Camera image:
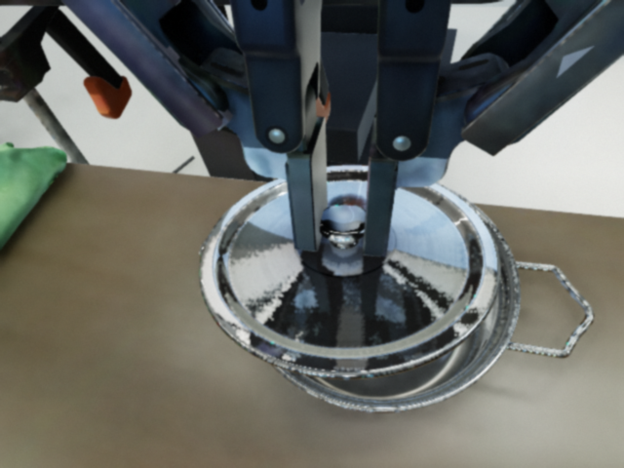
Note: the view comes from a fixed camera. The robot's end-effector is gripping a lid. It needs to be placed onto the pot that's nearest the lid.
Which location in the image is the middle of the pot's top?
(372, 266)
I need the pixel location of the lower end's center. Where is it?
(344, 247)
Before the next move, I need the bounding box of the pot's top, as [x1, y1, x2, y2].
[239, 170, 521, 411]
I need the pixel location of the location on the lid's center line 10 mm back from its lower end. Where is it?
(343, 225)
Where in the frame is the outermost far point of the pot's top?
(367, 170)
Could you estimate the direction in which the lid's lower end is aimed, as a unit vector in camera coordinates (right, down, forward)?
[0.08, 0.75, 0.66]
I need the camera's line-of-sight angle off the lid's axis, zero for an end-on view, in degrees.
47 deg
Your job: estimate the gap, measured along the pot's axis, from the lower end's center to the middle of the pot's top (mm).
12.6 mm
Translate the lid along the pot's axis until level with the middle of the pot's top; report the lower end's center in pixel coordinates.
(346, 266)
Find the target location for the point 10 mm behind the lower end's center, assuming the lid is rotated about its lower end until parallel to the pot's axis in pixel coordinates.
(343, 229)
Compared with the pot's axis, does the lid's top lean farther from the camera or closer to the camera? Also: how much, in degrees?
Farther, 12 deg
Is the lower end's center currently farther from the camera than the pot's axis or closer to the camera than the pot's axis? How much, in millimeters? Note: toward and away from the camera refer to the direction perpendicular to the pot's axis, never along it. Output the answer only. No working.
Farther, 0.4 mm
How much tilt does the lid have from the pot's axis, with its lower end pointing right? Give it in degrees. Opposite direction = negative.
-1
